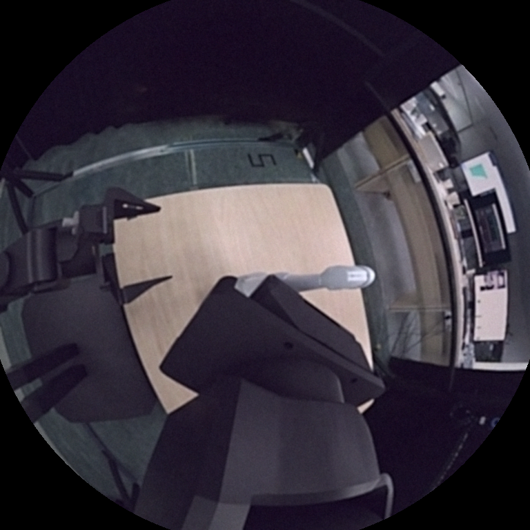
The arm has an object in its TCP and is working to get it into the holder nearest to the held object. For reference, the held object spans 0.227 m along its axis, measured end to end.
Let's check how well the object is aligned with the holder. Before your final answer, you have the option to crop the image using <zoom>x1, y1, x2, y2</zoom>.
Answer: <zoom>200, 230, 300, 330</zoom>
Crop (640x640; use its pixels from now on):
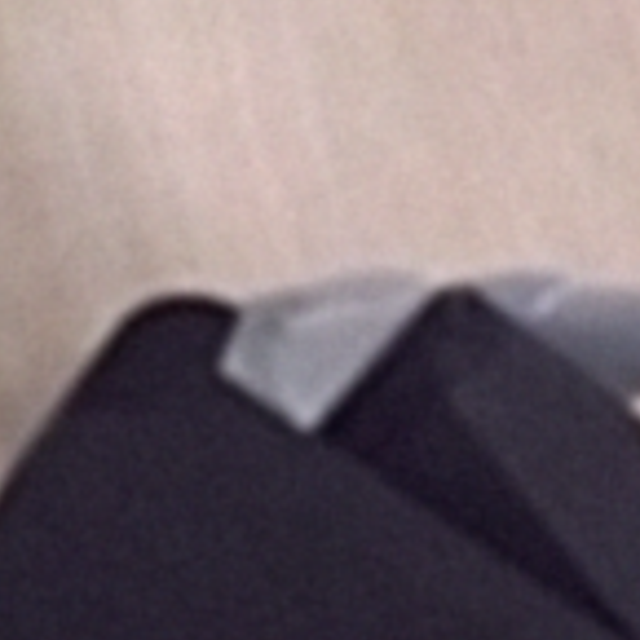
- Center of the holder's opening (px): (331,367)
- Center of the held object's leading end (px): (325,368)
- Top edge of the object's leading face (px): (319,316)
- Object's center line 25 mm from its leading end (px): (351,366)
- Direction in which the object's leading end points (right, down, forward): [-0.29, 0.13, 0.95]
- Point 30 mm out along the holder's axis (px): (378,362)

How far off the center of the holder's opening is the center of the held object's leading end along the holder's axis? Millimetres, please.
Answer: Hard to tell from this far: roughly 0 to 22 mm. A closer look would settle it.
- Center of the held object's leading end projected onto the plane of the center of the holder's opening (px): (321,368)

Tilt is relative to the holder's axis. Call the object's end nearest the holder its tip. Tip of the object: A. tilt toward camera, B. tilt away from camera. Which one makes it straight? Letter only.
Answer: A

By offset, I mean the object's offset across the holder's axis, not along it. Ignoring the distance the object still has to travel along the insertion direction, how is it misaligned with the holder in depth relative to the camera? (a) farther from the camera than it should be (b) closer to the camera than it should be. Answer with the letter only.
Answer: b

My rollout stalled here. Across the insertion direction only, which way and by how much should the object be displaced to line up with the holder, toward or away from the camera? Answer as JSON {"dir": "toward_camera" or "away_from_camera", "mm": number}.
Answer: {"dir": "away_from_camera", "mm": 2.6}
